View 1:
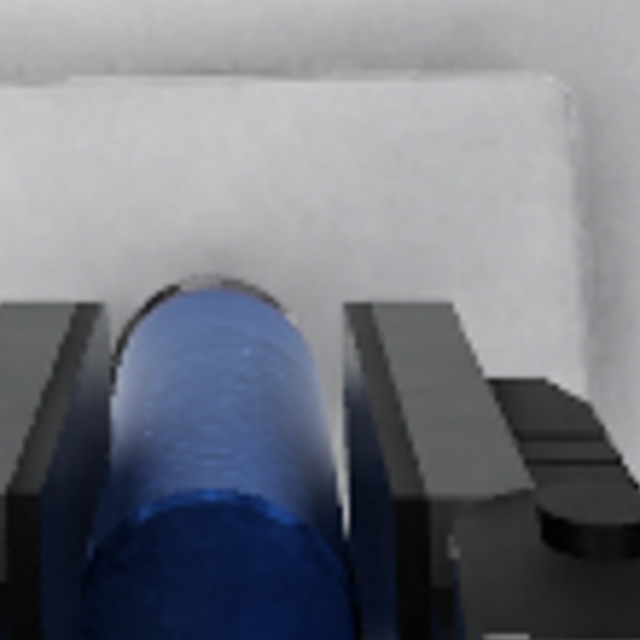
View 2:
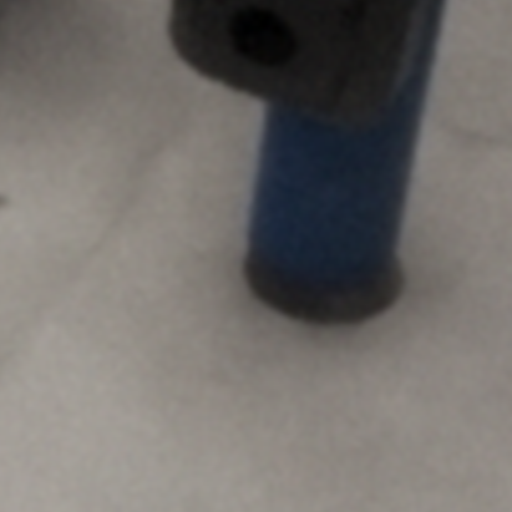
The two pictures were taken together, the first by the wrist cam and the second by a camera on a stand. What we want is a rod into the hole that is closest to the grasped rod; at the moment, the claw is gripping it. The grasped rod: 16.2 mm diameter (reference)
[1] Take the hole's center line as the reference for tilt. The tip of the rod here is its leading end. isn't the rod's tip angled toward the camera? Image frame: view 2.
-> no
